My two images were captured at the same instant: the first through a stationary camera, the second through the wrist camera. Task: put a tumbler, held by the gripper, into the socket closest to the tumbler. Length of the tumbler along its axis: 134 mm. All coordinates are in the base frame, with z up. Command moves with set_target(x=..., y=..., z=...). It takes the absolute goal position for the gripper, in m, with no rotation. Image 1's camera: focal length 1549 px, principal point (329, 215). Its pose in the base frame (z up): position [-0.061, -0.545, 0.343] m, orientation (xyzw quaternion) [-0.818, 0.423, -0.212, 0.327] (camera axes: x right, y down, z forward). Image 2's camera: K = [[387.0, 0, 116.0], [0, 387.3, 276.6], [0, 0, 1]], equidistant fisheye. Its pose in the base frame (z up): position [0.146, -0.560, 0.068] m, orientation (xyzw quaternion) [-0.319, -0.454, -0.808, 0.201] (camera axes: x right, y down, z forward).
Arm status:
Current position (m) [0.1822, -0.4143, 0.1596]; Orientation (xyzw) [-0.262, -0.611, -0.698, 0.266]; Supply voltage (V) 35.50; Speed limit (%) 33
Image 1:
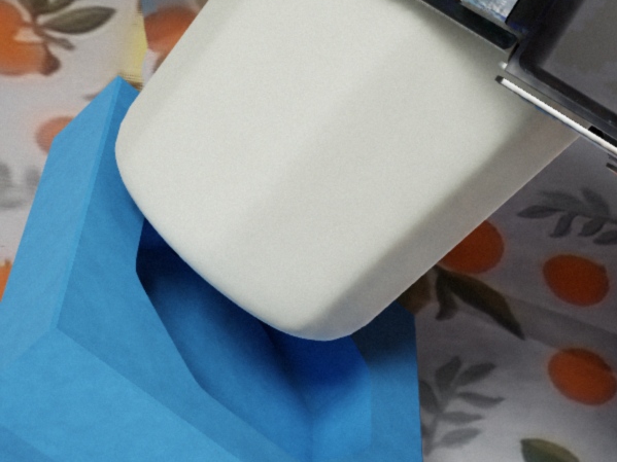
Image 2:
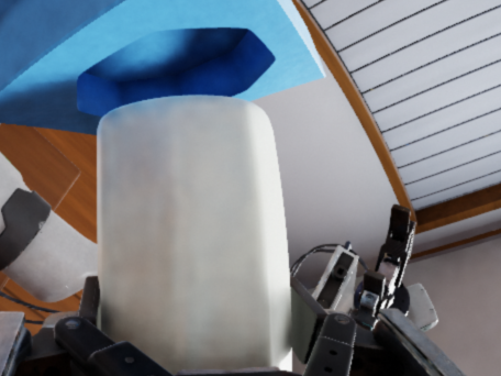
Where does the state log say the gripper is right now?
[0.1822, -0.4143, 0.1596]

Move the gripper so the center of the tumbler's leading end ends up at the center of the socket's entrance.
set_target(x=0.1768, y=-0.4283, z=0.1463)
